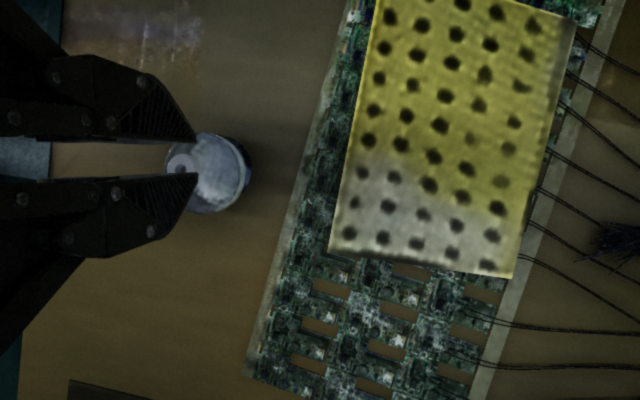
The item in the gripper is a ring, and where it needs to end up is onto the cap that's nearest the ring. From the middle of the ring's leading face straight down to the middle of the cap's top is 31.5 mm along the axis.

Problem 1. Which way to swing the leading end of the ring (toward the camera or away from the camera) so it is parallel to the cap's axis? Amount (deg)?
away, 3 degrees
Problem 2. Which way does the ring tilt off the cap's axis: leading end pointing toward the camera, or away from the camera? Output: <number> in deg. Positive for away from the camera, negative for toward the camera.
-3
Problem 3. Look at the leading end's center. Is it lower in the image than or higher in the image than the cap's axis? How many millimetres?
higher, 1.1 mm
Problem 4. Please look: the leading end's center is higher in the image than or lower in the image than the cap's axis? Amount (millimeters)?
higher, 1.1 mm
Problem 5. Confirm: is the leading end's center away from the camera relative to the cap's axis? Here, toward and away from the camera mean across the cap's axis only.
no
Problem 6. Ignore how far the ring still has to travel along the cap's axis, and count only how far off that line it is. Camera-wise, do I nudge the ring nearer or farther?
farther
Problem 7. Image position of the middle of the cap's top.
(200, 173)
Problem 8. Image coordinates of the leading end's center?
(186, 171)
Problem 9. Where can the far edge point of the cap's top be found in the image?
(162, 173)
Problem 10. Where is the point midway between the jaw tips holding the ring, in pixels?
(173, 170)
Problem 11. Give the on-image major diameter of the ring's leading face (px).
33 px
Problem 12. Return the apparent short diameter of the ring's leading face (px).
30 px
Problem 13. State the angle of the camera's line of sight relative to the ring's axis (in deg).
30 degrees
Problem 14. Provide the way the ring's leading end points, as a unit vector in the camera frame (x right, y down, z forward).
[0.20, 0.03, 0.98]
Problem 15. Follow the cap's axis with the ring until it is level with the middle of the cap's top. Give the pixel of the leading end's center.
(213, 171)
